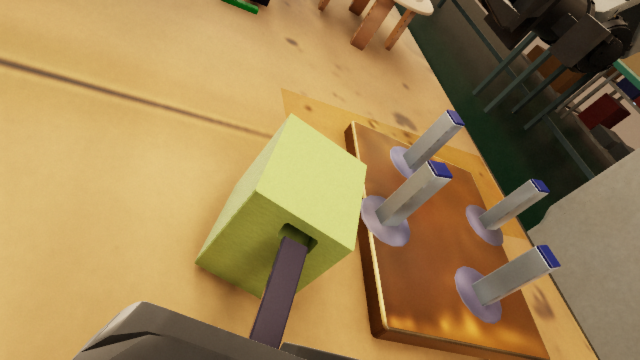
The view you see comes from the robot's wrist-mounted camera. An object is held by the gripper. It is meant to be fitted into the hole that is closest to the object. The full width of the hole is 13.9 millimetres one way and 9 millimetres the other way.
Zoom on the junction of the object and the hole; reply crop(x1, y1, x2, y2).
crop(210, 150, 420, 360)
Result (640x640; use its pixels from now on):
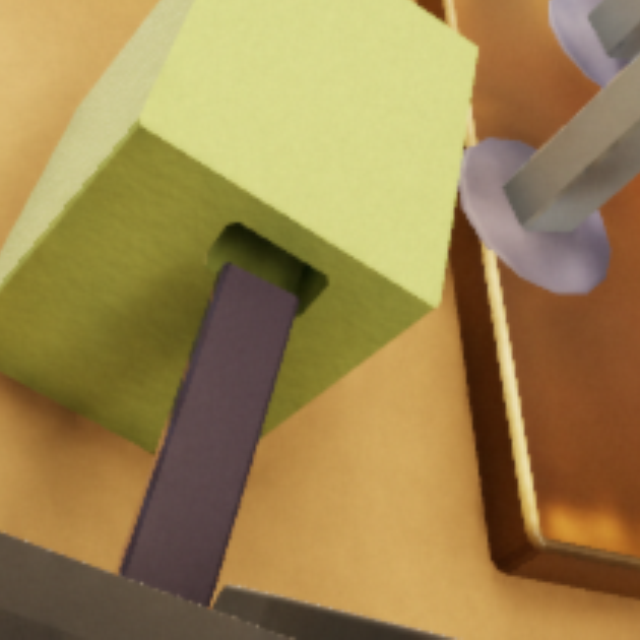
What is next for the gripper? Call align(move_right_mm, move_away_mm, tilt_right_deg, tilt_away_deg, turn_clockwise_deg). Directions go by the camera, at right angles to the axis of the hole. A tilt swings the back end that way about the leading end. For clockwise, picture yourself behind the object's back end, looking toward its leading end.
align(0.2, 2.4, 1, -12, 3)
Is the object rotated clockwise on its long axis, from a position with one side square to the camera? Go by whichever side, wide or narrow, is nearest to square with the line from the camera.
yes
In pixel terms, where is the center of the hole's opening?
[265, 271]
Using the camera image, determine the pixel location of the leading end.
[259, 283]
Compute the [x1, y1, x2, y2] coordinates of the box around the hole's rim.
[202, 223, 328, 315]
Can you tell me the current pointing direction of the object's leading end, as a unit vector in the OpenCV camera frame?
[0.24, -0.76, 0.60]
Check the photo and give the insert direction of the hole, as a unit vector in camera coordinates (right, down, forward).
[0.18, -0.63, 0.76]
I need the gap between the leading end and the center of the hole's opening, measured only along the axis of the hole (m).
0.0038 m
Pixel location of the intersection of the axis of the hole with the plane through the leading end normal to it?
[257, 297]
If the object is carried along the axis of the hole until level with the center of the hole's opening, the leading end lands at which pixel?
[267, 257]
